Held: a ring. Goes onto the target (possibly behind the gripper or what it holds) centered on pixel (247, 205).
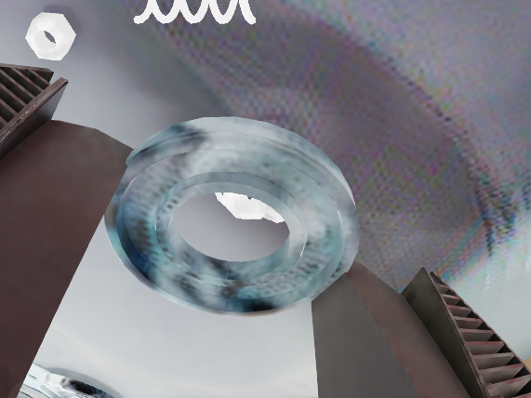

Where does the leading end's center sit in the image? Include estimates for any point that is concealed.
(231, 221)
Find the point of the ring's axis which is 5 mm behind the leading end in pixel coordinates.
(228, 240)
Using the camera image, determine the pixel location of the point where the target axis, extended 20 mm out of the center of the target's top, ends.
(230, 286)
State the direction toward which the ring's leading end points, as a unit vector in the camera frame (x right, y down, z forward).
[0.14, -0.51, 0.85]
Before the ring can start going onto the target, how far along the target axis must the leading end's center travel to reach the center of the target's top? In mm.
5.4 mm
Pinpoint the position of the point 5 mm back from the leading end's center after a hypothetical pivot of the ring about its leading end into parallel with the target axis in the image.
(227, 241)
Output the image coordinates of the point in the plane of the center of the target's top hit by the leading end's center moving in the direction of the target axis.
(236, 202)
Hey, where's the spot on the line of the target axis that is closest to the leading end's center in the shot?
(243, 225)
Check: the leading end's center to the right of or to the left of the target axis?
Left
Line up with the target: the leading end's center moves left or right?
Right
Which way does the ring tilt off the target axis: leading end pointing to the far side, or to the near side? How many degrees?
5° to the far side
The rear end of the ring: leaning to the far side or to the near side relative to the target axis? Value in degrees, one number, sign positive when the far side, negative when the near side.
-5
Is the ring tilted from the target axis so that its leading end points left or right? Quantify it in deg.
3° left
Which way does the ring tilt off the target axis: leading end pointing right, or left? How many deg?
3° left
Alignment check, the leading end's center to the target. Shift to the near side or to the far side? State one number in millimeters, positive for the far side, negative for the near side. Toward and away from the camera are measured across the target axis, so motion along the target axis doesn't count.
0.3
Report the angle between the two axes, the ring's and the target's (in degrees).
5
